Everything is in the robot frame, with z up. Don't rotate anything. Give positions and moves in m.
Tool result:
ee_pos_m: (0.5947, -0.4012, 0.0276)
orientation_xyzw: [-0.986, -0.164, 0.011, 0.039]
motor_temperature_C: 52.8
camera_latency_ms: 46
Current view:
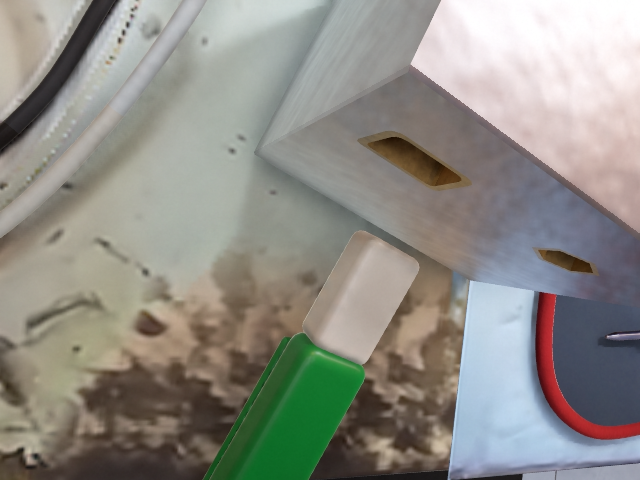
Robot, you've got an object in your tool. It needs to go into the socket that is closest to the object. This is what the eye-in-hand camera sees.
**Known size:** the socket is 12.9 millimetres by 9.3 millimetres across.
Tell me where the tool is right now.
(0.5947, -0.4012, 0.0276)
